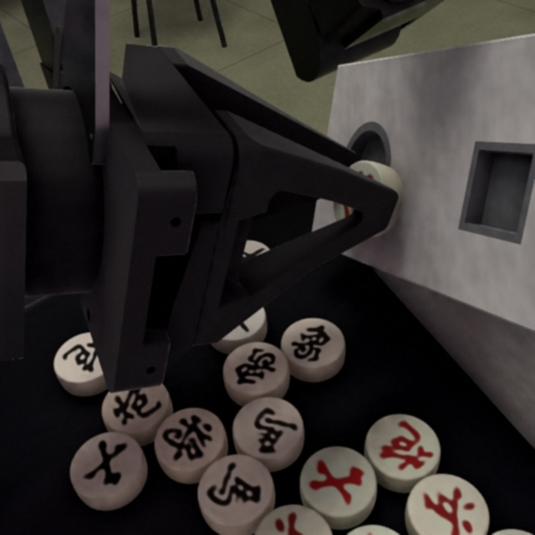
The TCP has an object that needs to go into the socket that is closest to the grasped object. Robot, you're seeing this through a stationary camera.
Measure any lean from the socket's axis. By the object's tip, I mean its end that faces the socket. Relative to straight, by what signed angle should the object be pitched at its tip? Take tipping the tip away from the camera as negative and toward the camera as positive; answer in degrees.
+11°

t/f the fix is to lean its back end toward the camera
false

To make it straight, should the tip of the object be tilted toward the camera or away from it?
The tip should be tilted 11° toward the camera.

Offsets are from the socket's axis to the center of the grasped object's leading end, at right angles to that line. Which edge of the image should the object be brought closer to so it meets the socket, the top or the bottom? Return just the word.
top

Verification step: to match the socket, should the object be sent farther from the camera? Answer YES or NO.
YES

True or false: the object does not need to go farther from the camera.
False

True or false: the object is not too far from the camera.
True

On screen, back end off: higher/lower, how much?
Higher, 5°

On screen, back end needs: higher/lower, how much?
Lower, 5°

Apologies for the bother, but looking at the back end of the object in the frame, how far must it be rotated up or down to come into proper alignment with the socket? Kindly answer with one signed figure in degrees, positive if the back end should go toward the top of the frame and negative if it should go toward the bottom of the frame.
-5°
